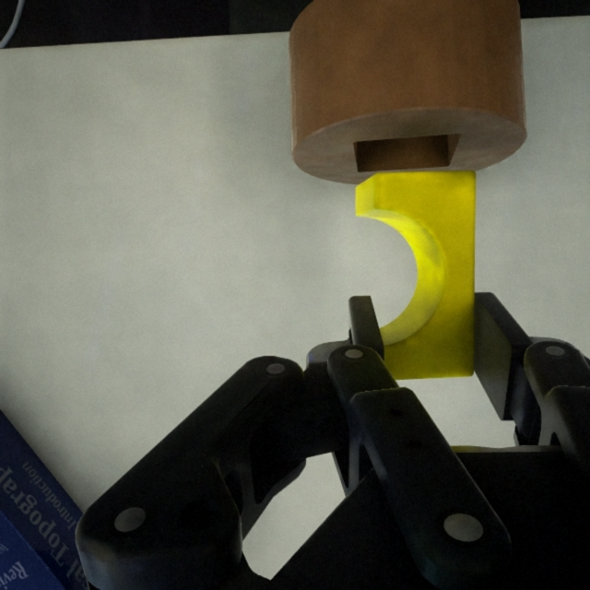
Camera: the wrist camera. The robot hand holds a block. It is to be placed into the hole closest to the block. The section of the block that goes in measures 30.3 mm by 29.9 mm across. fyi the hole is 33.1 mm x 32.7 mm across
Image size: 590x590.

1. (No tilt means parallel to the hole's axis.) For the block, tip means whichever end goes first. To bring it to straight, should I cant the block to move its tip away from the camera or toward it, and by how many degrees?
Tip away from the camera, 8°
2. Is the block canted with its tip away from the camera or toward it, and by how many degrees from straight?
Tip toward the camera, 8°
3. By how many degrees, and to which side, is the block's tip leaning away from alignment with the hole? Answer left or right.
2 degrees, right
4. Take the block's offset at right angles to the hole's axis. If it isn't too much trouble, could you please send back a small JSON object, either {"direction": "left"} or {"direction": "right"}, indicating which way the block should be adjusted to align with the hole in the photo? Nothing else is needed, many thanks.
{"direction": "left"}
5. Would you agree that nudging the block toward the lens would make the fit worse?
Yes
